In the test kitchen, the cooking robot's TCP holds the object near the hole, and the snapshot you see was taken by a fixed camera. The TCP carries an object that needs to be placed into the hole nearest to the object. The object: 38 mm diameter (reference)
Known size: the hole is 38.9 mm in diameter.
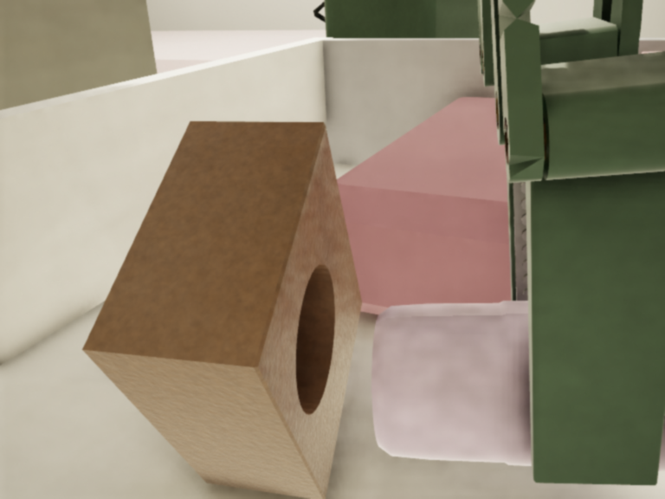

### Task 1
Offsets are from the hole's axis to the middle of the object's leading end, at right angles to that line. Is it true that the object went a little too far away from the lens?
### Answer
No
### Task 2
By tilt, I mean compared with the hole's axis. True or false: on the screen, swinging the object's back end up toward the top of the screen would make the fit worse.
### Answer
True
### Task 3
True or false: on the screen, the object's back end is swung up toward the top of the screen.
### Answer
True
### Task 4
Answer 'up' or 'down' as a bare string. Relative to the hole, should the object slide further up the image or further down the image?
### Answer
up
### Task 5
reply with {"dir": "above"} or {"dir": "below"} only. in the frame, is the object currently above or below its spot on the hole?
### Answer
{"dir": "below"}
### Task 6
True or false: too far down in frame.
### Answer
True
